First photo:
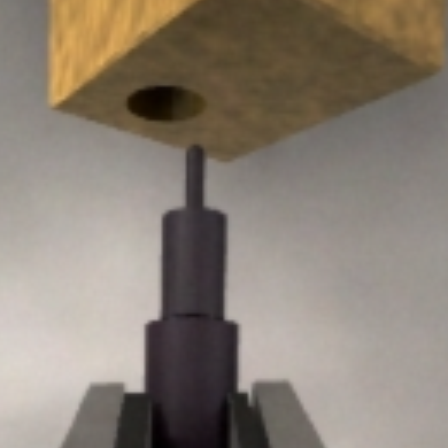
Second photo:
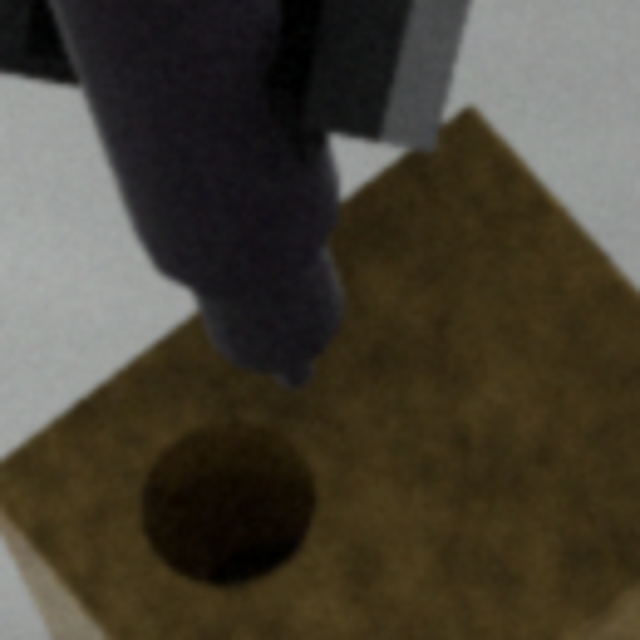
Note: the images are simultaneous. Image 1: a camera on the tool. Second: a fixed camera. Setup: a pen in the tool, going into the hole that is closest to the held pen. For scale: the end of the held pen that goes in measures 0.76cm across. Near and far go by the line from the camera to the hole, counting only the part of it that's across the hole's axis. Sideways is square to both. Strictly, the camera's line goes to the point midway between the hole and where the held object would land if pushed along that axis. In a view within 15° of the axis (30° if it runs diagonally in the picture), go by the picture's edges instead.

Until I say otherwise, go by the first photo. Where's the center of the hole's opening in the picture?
(165, 105)
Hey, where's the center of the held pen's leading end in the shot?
(195, 145)
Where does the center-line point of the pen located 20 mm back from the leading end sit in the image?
(192, 320)
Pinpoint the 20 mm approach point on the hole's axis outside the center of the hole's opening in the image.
(162, 272)
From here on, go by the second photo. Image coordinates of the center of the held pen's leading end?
(297, 378)
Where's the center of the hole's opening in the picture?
(228, 503)
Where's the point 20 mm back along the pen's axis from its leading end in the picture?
(239, 209)
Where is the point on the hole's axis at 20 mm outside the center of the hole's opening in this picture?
(162, 351)
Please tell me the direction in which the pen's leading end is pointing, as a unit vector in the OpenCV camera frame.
[0.14, 0.42, 0.90]
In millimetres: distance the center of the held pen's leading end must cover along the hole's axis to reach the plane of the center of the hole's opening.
6.6 mm
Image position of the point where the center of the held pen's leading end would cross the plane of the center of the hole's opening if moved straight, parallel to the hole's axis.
(317, 428)
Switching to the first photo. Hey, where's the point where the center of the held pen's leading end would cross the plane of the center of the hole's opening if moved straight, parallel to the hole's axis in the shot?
(197, 84)
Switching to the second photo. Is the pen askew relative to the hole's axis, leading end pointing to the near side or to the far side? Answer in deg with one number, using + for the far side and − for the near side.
-1
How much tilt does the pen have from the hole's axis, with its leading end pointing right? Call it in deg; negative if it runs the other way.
-1
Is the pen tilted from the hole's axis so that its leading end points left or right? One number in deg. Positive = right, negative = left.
-1
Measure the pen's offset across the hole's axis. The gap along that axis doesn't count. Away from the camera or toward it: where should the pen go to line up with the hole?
Toward it
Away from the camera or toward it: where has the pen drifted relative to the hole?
Away from it
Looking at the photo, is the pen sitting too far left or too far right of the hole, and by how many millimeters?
Too far right, 6.1 mm
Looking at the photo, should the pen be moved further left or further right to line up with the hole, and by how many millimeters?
Further left, 6.1 mm
